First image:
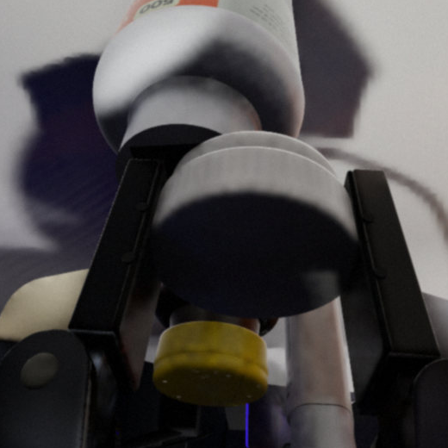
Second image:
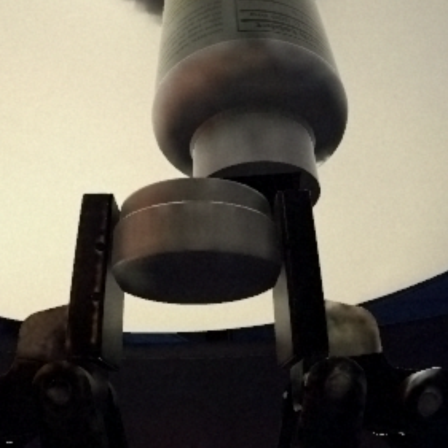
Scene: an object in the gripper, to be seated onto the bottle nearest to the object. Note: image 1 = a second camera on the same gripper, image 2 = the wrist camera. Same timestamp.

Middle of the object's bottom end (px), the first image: (254, 198)
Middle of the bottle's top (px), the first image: (186, 179)
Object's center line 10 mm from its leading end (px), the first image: (252, 235)
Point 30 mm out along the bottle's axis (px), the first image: (163, 305)
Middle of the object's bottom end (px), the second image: (195, 216)
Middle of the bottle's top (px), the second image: (257, 199)
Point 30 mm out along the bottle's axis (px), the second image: (265, 315)
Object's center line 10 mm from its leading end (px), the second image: (196, 254)
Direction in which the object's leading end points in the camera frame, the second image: [-0.03, -0.82, 0.57]
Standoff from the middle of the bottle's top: 5 mm
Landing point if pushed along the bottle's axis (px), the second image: (195, 199)
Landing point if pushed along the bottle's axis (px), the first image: (254, 182)
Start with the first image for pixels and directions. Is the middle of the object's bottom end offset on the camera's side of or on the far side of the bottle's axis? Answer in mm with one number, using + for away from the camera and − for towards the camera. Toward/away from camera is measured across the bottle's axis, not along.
-1
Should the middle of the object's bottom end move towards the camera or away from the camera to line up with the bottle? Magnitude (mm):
1 mm away
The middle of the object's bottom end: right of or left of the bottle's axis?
Right
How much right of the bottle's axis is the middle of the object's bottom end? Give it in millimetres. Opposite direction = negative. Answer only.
+15
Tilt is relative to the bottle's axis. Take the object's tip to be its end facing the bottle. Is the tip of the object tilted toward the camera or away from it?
away
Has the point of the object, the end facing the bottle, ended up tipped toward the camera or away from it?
Away from it
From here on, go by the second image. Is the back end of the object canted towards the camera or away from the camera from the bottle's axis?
Away
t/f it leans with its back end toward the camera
false
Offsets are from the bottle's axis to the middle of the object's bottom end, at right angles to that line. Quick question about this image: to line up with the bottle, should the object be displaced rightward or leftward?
It should be displaced rightward.
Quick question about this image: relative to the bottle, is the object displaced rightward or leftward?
It's displaced leftward.
